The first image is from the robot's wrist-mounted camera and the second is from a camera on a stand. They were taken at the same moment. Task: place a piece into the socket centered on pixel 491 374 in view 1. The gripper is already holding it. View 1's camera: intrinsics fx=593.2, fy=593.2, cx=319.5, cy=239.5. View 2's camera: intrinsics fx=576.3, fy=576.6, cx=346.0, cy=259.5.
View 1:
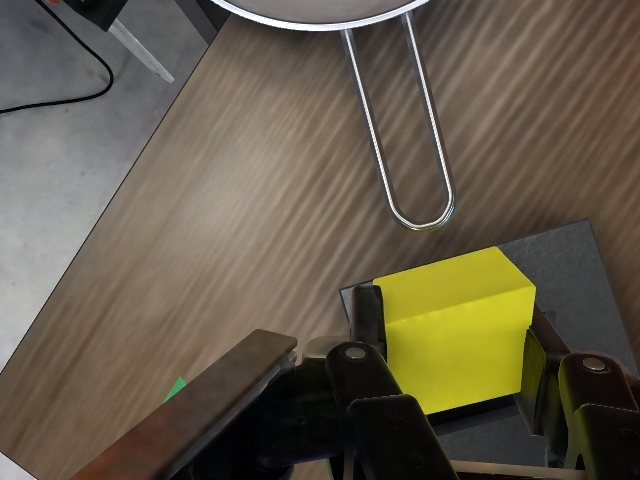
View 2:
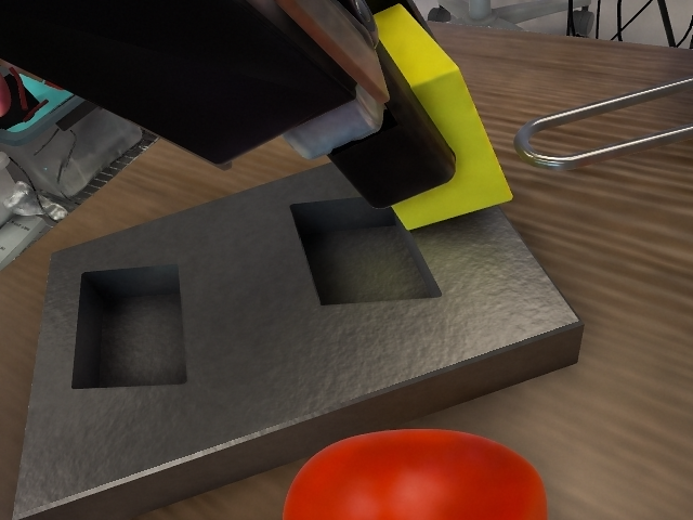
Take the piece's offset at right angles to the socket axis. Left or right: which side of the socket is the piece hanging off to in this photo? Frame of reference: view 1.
left
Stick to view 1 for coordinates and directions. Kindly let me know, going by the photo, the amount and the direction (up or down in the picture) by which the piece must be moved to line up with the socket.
Down, 22 mm
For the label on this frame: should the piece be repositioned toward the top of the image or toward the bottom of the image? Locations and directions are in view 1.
Bottom
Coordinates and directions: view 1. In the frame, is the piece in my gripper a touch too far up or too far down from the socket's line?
up
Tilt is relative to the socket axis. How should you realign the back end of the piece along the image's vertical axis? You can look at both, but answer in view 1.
Tilt it up
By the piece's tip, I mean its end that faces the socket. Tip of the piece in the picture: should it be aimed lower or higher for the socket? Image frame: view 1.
lower
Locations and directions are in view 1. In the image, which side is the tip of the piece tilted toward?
Left
